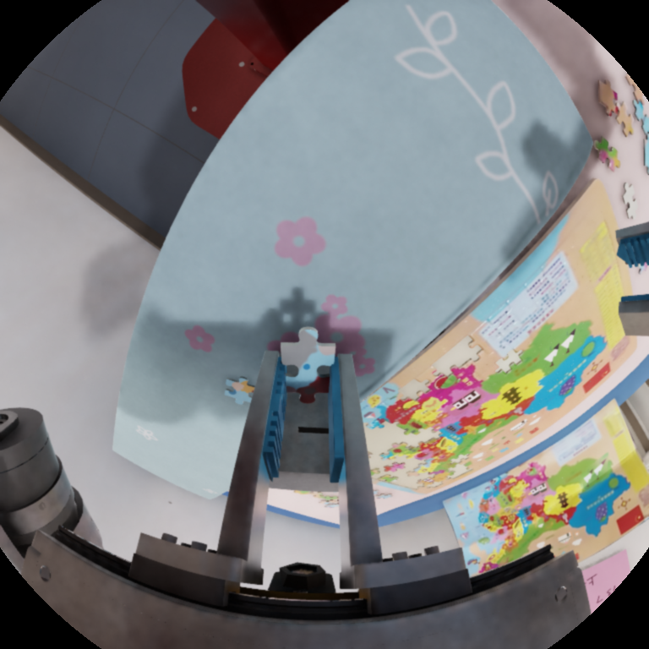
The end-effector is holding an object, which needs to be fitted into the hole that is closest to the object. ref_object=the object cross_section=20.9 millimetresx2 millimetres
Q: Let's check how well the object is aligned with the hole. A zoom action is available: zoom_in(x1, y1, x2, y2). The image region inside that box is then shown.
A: zoom_in(210, 280, 390, 460)
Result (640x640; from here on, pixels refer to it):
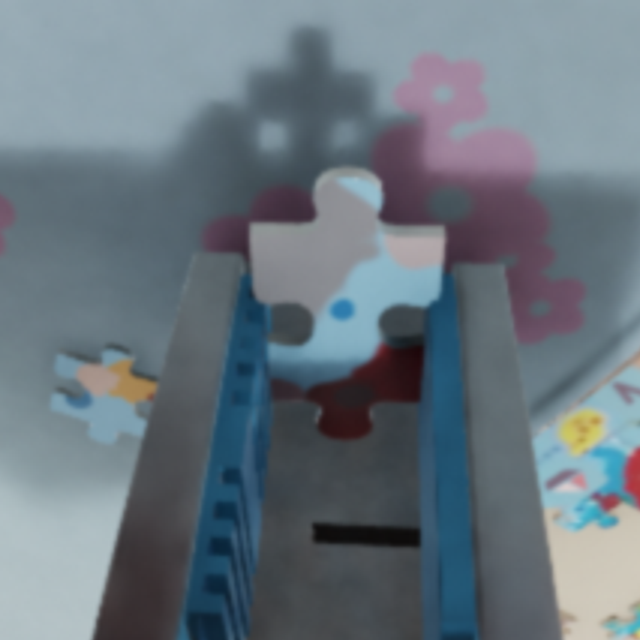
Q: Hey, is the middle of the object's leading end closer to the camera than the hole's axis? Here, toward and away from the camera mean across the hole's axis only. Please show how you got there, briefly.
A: Leading end at (344, 435), hole at (387, 536)
Gap along the axis ≈ 22.3 mm
Pushed straight in, it lands at (345, 527)
Its miss has a component of 7.6 px farther from the camera
Scale that way ≈ 5.62 px/mm
Offset = 7.6 / 5.62 = 1.4 mm
=> No
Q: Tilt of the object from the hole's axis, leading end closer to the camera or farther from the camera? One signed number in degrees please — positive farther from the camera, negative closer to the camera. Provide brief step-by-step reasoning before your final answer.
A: If it were straight, the object would be seen about 38° from end-on
It's seen about 39° from end-on
Its rear end leans 39 - 38 = 1° farther from the camera, so its leading end points closer to the camera
=> -1
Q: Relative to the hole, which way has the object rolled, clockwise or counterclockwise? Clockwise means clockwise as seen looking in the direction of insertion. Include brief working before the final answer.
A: Across its leading end, its midline runs from (321, 435) to (368, 435)
Matched to the hole, that would run from (321, 434) to (368, 437)
So it's rolled about 3° counterclockwise
=> Counterclockwise
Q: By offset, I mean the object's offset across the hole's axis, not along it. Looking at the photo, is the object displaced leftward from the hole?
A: Yes
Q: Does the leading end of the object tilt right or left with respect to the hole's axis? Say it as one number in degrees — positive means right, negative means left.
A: -1
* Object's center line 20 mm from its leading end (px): (346, 326)
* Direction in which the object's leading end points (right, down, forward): [-0.05, 0.83, 0.56]
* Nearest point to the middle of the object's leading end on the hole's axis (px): (392, 445)
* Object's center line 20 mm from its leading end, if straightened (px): (344, 328)
